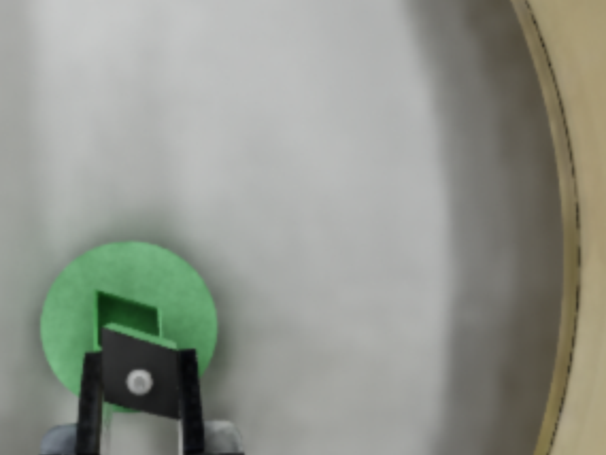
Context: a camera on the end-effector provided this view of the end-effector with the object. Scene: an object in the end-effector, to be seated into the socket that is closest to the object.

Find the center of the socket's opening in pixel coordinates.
(128, 331)
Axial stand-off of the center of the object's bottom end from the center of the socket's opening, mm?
Can't tell exactly from nearly end-on: about 2 to 19 mm. A look from the side would help.
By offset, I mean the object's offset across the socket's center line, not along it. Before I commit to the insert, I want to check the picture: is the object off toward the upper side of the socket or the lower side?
It's off toward the lower side in the picture.
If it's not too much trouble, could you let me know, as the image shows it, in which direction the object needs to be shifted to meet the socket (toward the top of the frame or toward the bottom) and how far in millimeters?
Toward the top of the frame, 10.0 mm
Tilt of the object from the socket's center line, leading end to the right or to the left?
Right
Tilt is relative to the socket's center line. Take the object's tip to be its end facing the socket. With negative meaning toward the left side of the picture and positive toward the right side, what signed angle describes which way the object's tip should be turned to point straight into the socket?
-4°
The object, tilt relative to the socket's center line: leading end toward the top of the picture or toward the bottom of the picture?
Down
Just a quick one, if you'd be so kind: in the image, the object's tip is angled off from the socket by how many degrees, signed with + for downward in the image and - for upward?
+8°
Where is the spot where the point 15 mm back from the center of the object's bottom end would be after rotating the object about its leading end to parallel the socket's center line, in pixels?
(146, 375)
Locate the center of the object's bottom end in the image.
(144, 362)
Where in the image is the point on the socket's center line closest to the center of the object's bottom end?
(128, 337)
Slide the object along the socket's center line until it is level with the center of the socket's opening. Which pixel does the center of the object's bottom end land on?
(143, 355)
